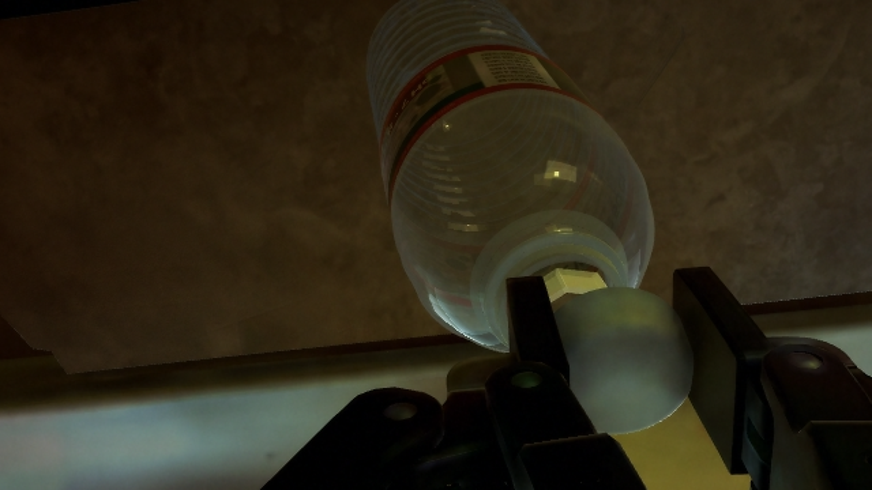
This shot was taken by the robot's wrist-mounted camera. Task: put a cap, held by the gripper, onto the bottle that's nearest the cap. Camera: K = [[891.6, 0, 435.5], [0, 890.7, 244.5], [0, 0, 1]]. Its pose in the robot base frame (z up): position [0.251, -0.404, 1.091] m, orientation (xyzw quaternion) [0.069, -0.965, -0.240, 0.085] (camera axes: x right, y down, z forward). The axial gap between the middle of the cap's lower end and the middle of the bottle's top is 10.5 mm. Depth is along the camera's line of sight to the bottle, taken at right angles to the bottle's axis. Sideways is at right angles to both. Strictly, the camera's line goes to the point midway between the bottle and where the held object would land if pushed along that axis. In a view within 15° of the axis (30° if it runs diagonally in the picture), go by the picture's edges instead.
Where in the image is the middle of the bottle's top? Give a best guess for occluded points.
(573, 333)
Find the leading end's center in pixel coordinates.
(610, 346)
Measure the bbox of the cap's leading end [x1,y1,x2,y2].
[536, 285, 684, 401]
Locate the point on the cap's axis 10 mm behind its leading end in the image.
(620, 380)
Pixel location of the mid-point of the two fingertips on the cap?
(606, 319)
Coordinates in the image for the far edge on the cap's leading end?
(634, 396)
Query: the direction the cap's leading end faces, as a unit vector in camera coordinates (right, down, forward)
[-0.01, -0.52, 0.85]
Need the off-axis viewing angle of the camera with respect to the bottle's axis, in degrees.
38
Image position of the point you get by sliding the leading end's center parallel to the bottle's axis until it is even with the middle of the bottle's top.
(594, 316)
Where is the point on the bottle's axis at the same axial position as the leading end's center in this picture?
(587, 363)
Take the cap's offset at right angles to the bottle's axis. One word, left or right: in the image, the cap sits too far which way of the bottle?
right
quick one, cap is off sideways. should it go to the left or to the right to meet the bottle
to the left
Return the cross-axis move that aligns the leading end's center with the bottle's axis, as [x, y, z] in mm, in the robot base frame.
[3.5, 4.3, 0.0]
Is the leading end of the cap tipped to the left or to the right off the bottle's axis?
Right
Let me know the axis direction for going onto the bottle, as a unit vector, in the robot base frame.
[0.00, 0.00, -1.00]
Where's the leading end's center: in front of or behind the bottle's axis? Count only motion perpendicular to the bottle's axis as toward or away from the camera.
In front
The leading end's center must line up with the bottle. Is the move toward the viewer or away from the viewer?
Away
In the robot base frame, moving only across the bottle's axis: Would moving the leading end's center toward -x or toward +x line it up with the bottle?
+x
